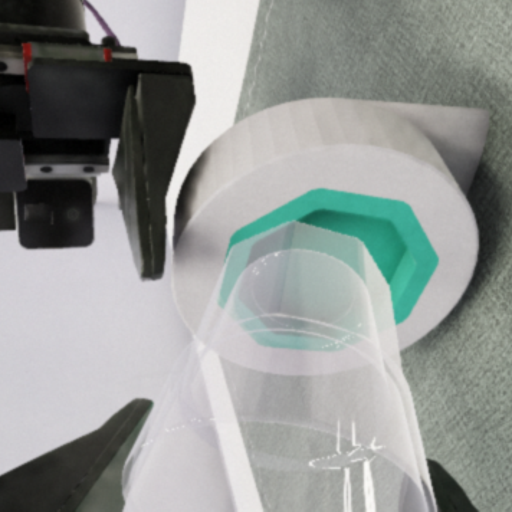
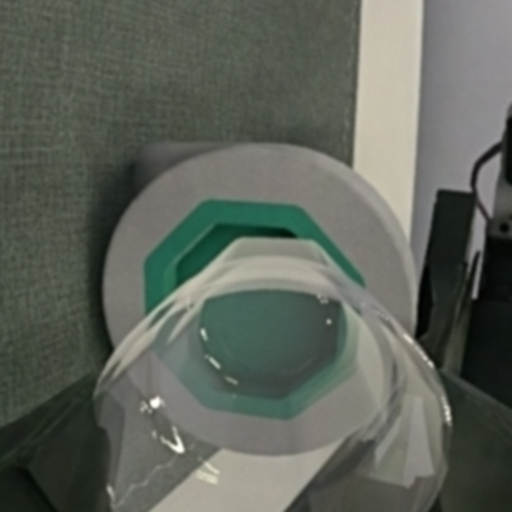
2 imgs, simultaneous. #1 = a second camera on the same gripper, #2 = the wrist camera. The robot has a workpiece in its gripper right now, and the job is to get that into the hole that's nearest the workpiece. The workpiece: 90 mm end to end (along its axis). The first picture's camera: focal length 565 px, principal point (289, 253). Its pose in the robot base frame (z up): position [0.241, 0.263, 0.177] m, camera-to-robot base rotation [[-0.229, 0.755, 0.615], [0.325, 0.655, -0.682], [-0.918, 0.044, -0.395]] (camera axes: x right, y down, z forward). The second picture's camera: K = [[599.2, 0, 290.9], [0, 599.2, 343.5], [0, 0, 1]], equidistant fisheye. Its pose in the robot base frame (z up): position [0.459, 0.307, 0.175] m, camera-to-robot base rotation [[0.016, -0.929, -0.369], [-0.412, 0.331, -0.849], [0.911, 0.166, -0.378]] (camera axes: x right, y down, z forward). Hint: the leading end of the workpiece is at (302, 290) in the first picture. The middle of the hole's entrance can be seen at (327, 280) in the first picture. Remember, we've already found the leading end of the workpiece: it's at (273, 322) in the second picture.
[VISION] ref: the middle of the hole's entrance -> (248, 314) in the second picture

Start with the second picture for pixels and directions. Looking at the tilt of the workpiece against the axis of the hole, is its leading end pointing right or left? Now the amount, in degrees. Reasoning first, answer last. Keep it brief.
Leading end at (273, 322)
50 mm back along its center line: (271, 383)
If it were straight, that would be at (232, 380)
The difference has a component of 38.2 px right
At about 3.42 px/mm, that's 38.2 / 3.42 = 11.2 mm
Its tail end leans asin(11.2 / 50) = 13° that way, so its leading end points left
Final answer: left, 13 deg
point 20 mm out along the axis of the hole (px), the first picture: (336, 317)
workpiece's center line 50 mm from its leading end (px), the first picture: (290, 394)
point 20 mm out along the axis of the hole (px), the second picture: (232, 333)
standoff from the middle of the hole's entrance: 6.8 mm
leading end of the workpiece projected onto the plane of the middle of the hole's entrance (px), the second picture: (277, 317)
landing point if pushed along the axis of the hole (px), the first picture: (300, 278)
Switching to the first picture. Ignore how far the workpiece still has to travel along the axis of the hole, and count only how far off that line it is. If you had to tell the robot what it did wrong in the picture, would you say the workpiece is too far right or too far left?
I'd say it's too far left.
